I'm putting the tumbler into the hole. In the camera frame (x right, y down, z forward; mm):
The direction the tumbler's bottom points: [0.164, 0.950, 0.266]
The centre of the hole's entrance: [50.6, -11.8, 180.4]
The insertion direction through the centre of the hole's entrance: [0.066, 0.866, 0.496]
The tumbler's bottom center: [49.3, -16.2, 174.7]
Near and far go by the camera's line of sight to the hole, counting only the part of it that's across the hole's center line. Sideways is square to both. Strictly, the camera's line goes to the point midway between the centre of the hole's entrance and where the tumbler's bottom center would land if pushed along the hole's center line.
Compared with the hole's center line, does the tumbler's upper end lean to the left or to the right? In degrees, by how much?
9.3° left
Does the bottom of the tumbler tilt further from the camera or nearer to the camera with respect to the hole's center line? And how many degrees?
12.0° nearer
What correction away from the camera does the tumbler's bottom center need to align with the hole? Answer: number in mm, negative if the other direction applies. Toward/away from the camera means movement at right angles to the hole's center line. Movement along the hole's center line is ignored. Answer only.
3
